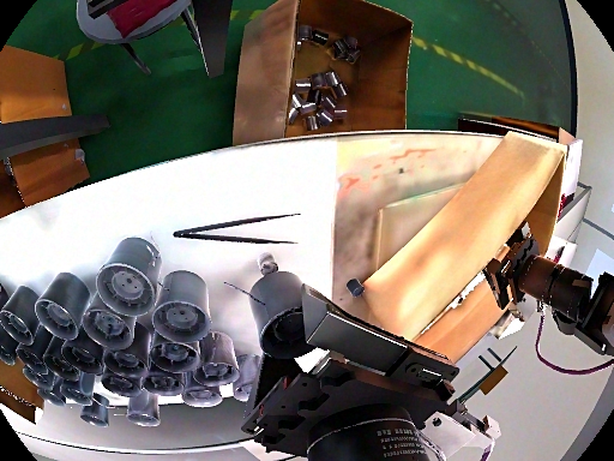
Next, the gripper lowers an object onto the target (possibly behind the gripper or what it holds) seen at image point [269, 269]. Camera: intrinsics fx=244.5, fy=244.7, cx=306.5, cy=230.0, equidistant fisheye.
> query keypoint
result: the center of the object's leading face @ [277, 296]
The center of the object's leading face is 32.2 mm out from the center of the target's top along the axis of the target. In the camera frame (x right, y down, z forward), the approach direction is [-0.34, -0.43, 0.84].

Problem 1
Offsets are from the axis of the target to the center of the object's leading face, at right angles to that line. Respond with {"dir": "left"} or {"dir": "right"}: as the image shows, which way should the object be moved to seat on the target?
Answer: {"dir": "right"}
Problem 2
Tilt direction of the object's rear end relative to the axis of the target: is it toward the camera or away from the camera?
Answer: toward
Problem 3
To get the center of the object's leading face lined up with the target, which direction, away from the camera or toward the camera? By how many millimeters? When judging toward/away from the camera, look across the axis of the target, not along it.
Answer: toward, 6.1 mm
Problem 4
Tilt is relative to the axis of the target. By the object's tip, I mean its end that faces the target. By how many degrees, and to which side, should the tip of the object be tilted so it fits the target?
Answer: 3° to the right
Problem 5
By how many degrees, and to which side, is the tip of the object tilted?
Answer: 3° to the left
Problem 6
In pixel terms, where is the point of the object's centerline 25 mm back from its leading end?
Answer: [286, 313]
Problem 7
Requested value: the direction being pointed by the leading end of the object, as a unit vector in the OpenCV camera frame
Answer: [-0.38, -0.36, 0.85]
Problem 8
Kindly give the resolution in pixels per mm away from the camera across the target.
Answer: 0.8
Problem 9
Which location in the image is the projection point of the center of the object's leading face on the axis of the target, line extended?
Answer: [277, 290]
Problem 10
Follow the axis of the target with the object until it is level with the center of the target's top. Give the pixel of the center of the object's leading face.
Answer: [269, 275]
